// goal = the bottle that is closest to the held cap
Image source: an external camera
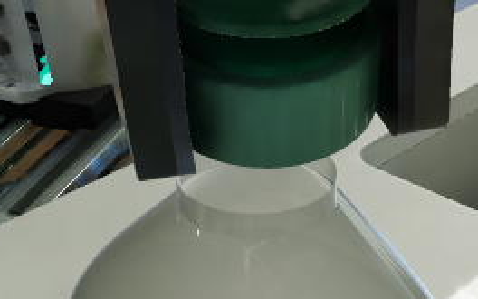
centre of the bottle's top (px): (257, 196)
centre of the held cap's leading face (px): (267, 94)
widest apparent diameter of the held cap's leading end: 221 px
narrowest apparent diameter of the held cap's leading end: 140 px
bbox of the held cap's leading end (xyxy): [155, 29, 377, 169]
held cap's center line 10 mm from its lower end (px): (265, 31)
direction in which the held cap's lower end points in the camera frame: [-0.04, 0.65, 0.76]
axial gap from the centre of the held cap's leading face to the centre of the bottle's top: 17.4 mm
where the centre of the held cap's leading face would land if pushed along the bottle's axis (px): (269, 205)
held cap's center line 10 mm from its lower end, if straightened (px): (266, 22)
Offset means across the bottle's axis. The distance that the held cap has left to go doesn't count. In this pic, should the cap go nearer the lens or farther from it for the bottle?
Farther
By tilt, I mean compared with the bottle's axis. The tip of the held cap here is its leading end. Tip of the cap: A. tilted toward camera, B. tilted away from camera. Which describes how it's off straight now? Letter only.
B
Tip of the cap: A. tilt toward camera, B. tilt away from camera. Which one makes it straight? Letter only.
A
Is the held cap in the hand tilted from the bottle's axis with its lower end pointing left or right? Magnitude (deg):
1° right
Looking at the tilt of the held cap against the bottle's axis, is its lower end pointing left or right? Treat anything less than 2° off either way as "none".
none
